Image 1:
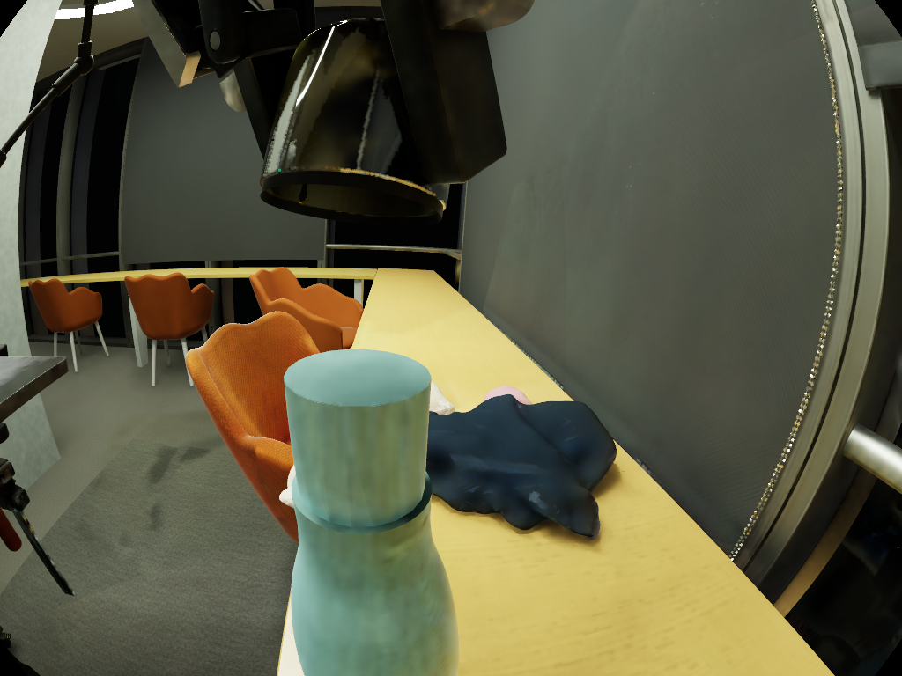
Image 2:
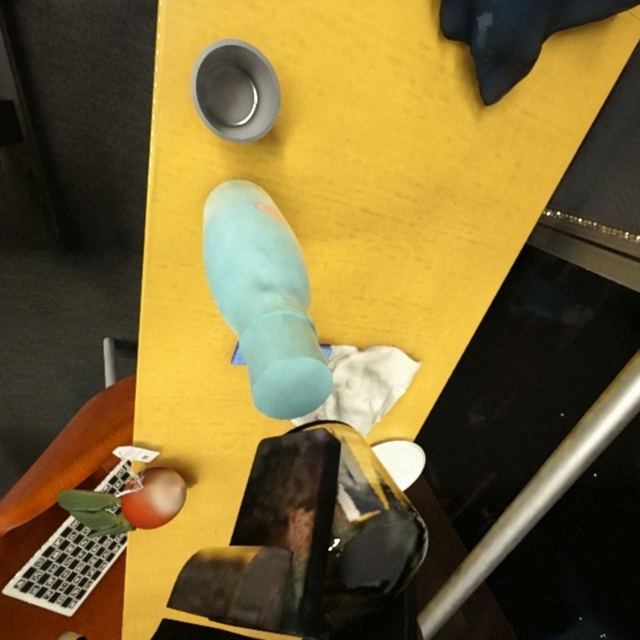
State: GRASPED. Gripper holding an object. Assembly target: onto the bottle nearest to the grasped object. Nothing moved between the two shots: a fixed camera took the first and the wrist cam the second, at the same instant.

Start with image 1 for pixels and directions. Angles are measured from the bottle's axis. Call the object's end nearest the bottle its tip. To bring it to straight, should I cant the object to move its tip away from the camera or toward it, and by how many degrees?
Tip away from the camera, 7°
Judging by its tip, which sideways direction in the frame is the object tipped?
Left
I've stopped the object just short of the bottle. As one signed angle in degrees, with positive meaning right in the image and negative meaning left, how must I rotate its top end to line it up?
-6°
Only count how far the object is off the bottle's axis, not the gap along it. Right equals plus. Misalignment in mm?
-2 mm
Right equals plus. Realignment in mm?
2 mm
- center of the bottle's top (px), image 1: (357, 371)
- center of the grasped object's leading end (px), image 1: (350, 210)
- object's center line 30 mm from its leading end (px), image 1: (377, 79)
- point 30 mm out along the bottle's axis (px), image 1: (360, 229)
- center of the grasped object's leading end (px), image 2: (309, 467)
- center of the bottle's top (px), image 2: (294, 390)
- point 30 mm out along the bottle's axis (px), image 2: (313, 455)
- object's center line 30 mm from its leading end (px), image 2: (355, 566)
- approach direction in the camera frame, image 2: [-0.27, -0.51, 0.82]
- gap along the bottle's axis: 34 mm
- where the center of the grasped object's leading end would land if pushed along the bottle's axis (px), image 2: (288, 392)
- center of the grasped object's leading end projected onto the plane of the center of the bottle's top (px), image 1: (347, 372)
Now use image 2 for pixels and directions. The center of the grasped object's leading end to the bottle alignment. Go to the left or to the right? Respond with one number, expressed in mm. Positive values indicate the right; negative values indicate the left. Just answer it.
2
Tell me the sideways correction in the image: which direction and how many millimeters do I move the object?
Right, 2 mm
